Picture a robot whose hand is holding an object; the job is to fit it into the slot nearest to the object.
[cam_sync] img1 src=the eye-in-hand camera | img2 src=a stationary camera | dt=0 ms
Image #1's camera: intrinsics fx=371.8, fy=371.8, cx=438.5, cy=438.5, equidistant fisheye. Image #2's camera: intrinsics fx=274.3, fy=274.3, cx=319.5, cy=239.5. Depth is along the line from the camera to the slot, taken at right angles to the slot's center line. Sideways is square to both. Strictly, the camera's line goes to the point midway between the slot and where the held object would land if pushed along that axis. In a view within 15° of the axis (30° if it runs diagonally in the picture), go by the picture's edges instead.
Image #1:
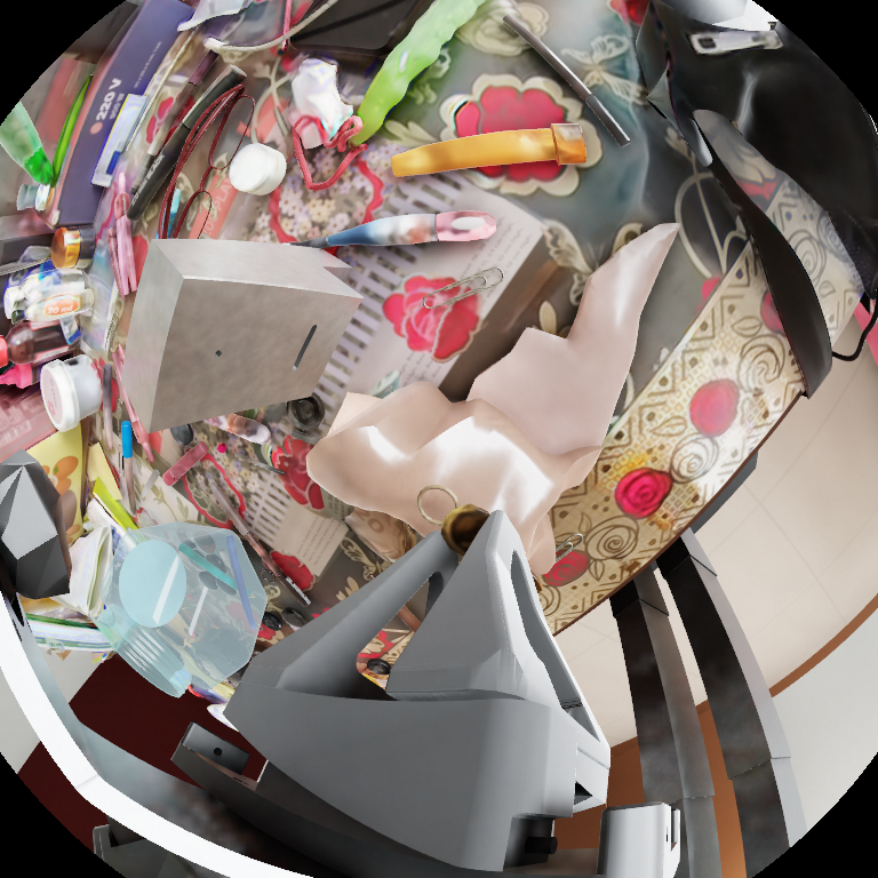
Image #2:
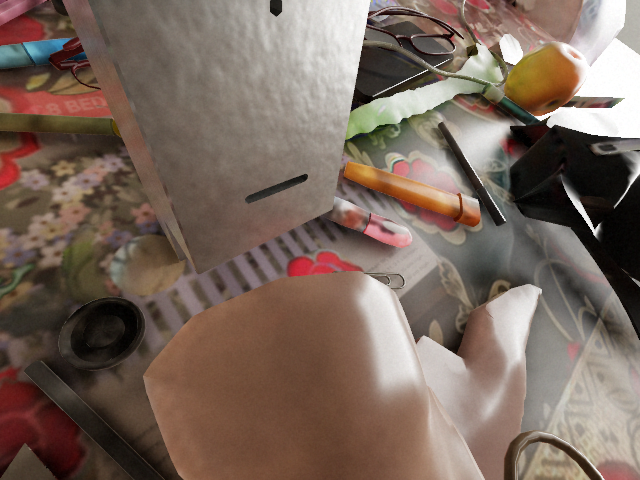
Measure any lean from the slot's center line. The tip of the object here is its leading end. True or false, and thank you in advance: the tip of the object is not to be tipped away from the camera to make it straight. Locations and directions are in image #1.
False
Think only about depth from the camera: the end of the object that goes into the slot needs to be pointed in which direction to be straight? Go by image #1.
Away from the camera
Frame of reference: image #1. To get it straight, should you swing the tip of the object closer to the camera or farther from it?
farther
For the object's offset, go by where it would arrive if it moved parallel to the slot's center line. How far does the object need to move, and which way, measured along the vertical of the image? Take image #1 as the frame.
9.2 mm toward the top
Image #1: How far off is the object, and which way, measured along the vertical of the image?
9.2 mm toward the bottom
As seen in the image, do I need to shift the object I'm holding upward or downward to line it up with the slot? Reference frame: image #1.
upward
